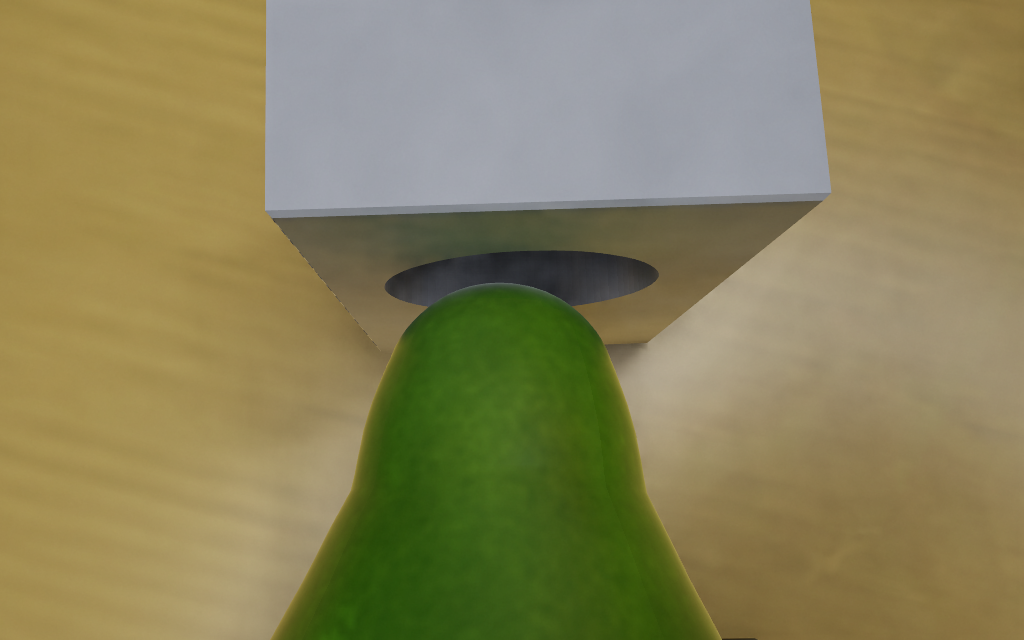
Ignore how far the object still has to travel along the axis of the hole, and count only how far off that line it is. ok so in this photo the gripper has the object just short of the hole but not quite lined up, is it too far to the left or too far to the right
too far to the left
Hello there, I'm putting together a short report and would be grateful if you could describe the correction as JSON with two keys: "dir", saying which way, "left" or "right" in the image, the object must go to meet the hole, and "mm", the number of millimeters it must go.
{"dir": "right", "mm": 2.9}
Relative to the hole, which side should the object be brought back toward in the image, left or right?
Right
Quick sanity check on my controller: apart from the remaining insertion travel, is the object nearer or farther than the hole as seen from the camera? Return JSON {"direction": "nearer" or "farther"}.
{"direction": "nearer"}
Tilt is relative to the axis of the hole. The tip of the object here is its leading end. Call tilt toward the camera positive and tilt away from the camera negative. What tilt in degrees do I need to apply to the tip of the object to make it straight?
+5°
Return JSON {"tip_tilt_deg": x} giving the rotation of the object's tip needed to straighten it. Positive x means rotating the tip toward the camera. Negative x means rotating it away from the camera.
{"tip_tilt_deg": 5}
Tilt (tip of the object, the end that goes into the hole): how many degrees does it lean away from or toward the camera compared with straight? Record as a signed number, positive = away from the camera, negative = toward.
5°
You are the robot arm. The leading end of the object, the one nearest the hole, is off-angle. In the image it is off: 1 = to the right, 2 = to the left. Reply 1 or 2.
1
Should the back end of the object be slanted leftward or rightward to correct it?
It should be slanted rightward.
